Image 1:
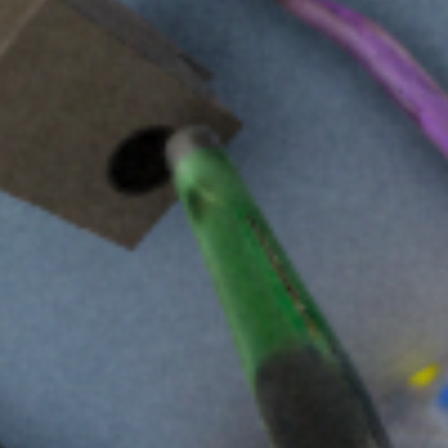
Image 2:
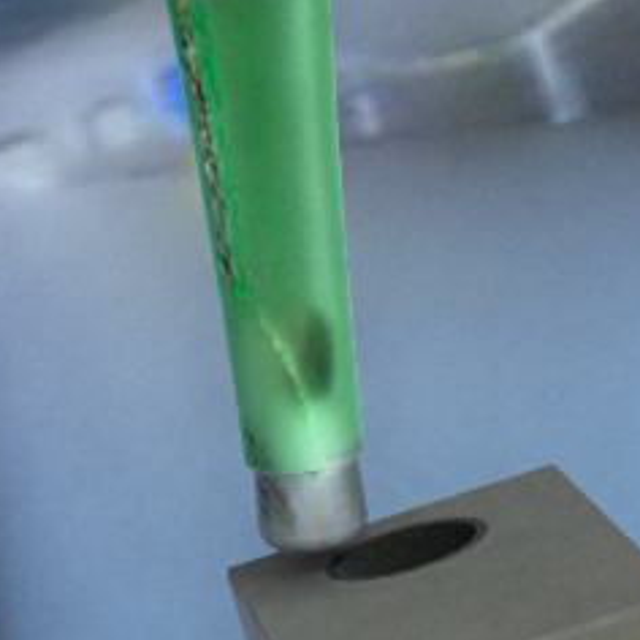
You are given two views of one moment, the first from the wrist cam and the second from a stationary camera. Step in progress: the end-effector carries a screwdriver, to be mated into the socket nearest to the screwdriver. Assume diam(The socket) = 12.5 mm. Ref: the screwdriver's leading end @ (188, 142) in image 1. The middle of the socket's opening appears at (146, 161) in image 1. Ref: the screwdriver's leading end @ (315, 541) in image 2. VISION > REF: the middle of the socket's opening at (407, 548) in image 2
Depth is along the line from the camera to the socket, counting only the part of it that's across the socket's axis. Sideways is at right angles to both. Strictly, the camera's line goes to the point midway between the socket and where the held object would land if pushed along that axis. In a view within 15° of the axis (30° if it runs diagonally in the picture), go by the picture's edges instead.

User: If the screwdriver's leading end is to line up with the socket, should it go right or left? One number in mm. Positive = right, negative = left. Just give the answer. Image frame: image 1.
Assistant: -7.6
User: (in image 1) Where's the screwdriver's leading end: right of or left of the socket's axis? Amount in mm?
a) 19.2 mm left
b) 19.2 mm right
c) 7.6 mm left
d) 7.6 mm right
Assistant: d
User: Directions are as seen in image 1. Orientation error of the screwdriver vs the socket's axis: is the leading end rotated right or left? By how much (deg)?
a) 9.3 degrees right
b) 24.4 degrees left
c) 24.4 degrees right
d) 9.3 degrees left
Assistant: a
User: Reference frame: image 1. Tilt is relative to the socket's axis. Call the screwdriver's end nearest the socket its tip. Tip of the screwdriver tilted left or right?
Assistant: Right
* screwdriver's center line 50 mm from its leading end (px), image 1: (297, 366)
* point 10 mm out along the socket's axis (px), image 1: (171, 194)
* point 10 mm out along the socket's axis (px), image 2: (375, 440)
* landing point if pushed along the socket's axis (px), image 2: (322, 568)
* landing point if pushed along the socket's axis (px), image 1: (182, 135)
